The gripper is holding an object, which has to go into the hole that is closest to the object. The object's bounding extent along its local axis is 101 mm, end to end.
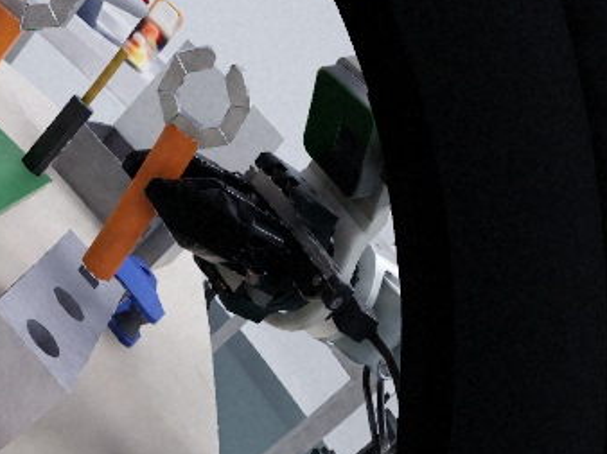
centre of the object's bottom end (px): (97, 268)
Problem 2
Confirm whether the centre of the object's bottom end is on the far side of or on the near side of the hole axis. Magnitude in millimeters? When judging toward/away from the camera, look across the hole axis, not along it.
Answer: Unclear from this view: somewhere between 3 mm to the near side and 8 mm to the far side. A closer look or another angle would help.
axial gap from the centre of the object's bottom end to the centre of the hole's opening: 18 mm
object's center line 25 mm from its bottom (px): (128, 221)
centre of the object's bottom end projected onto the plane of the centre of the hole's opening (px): (67, 297)
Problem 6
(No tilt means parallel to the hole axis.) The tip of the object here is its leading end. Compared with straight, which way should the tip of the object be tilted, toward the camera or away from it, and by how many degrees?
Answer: Toward the camera, 10°
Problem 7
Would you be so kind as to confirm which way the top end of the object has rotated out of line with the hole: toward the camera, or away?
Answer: Toward
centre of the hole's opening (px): (69, 303)
